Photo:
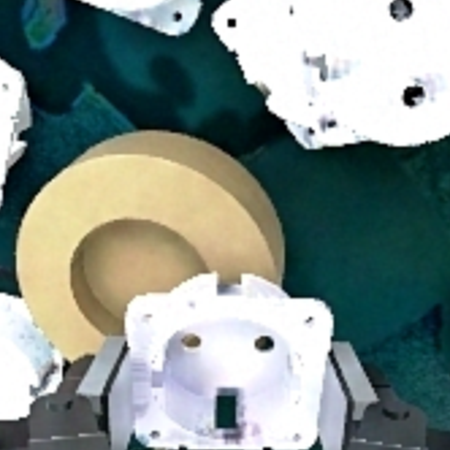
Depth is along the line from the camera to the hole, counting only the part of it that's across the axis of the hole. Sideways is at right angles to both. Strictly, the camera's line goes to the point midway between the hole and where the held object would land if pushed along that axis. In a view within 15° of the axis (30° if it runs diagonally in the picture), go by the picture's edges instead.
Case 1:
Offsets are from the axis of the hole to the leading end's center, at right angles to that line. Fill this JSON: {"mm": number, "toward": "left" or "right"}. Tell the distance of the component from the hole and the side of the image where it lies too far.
{"mm": 27.7, "toward": "right"}
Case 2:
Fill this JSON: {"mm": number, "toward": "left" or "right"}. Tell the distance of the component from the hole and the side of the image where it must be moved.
{"mm": 27.7, "toward": "left"}
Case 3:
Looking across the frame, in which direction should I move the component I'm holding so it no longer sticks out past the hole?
To the left.
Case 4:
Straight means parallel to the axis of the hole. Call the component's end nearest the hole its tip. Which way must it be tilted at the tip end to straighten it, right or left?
right
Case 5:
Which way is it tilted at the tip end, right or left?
left
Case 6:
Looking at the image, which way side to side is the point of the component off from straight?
Left
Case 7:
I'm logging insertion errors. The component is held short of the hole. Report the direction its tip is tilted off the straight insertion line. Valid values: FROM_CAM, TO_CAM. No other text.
FROM_CAM
